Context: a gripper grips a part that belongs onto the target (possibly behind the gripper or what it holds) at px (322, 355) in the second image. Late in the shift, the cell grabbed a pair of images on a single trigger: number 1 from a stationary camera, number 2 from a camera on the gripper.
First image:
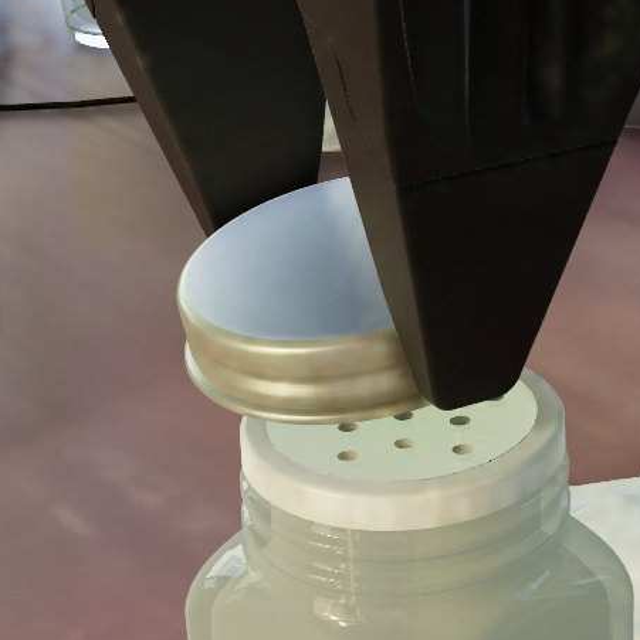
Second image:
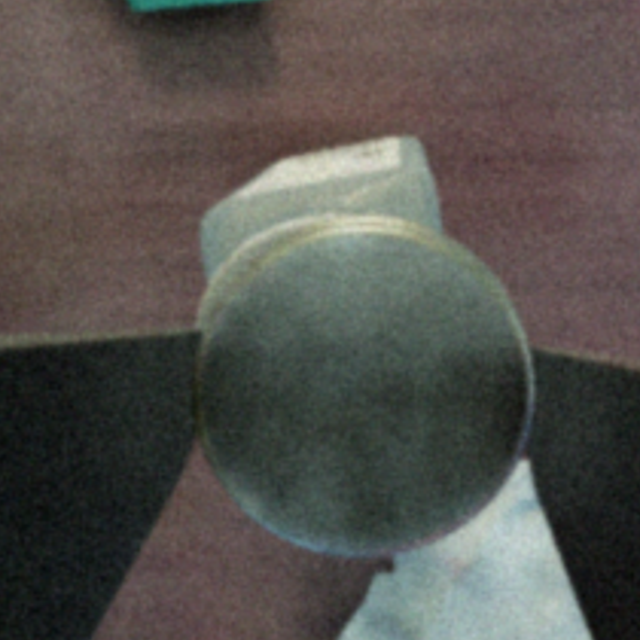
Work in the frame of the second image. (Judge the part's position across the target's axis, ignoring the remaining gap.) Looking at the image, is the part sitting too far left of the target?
No

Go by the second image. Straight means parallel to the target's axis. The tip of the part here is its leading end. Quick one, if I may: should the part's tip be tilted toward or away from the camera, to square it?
Toward

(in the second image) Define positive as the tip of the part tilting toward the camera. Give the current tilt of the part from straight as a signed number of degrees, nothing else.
-8.8

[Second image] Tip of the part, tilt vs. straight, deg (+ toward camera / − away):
-8.8°

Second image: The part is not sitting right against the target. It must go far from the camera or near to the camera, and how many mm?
Far from the camera, by 1.3 mm.

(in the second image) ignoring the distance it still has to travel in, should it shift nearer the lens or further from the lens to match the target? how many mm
further from the lens, 1.3 mm

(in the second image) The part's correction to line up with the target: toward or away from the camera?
Away
